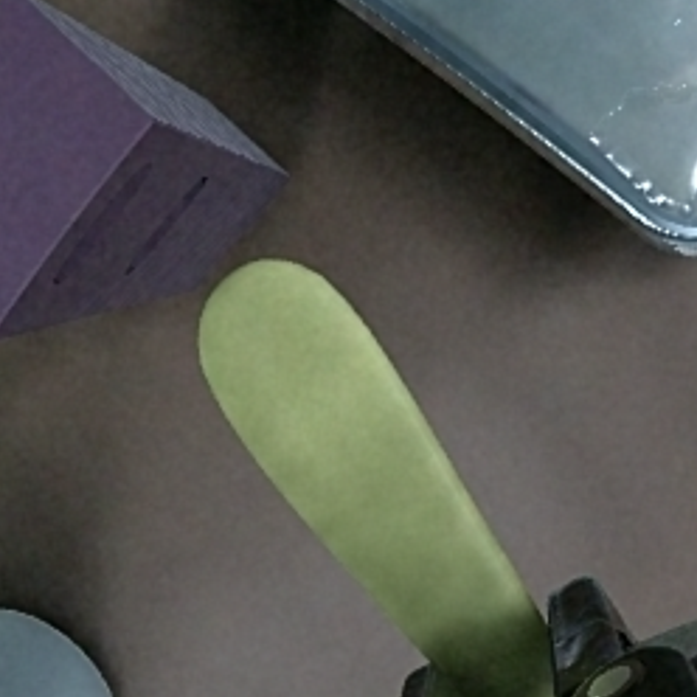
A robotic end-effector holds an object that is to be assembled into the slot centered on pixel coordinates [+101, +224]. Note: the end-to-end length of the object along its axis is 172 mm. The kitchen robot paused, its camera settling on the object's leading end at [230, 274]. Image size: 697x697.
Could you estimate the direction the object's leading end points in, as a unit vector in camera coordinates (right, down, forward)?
[-0.57, -0.82, 0.05]
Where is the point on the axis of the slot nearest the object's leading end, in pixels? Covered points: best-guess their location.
[200, 319]
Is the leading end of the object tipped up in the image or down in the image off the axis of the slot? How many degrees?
Up, 14°
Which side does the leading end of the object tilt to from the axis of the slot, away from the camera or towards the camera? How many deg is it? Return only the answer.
Away, 6°
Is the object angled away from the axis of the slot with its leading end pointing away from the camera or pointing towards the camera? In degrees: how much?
Away, 6°
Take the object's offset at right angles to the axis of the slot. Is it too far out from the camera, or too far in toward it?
Too far in toward the camera, 7.6 mm.
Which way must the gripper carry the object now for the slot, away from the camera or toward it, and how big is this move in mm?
Away from the camera, 7.6 mm.
